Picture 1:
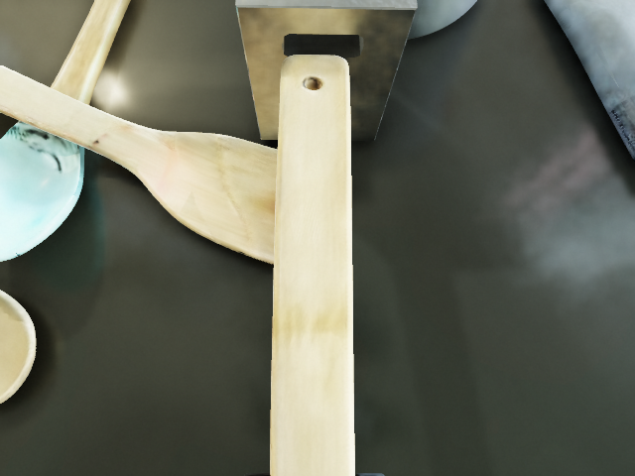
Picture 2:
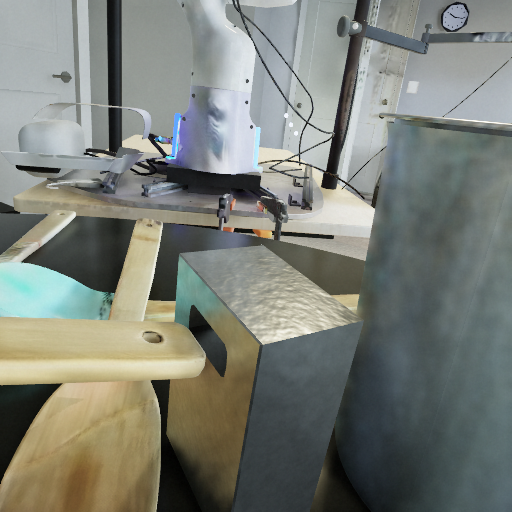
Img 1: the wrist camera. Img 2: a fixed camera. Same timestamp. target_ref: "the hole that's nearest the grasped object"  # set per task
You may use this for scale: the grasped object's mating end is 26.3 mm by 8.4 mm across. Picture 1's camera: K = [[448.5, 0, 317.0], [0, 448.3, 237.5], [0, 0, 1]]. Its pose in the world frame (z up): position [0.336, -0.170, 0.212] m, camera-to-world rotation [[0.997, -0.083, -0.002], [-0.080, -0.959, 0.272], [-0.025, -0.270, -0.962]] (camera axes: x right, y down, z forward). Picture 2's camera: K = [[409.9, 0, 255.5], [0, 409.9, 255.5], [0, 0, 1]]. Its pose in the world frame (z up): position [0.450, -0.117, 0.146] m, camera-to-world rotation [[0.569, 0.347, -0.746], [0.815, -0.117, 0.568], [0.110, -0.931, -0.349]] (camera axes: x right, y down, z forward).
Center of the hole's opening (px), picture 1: (322, 46)
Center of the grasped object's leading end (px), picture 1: (315, 60)
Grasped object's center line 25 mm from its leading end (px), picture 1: (314, 108)
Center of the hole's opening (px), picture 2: (206, 338)
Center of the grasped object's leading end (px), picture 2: (196, 347)
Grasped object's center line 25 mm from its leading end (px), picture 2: (125, 350)
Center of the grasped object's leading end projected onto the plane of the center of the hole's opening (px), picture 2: (201, 346)
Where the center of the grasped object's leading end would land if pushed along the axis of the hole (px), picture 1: (315, 55)

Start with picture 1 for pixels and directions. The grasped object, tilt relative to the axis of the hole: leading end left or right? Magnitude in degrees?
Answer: 0°

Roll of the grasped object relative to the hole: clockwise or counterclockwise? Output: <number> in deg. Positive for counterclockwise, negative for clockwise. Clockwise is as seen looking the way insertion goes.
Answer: 1

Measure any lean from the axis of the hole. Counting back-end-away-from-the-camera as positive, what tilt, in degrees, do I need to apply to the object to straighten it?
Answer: 11 degrees

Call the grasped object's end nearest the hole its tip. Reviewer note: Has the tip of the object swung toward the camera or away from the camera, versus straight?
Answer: The tip has swung 11° away from the camera.

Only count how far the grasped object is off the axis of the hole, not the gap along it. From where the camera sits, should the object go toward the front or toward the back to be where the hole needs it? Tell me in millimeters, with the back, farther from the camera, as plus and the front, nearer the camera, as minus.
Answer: -5 mm

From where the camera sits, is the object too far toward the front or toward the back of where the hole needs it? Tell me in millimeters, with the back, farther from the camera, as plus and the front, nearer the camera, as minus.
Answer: +5 mm

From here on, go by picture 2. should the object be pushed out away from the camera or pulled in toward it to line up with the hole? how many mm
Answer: pulled in toward the camera, 5 mm

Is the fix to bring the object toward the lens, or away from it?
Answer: Toward the lens, 5 mm.

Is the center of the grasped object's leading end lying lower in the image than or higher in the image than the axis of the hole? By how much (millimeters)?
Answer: 2 mm lower

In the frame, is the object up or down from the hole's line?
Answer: It's down from the line in the frame.

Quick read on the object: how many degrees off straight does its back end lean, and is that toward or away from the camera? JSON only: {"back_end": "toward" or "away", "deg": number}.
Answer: {"back_end": "toward", "deg": 6}

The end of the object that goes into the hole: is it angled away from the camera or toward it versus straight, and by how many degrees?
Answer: Away from the camera, 6°
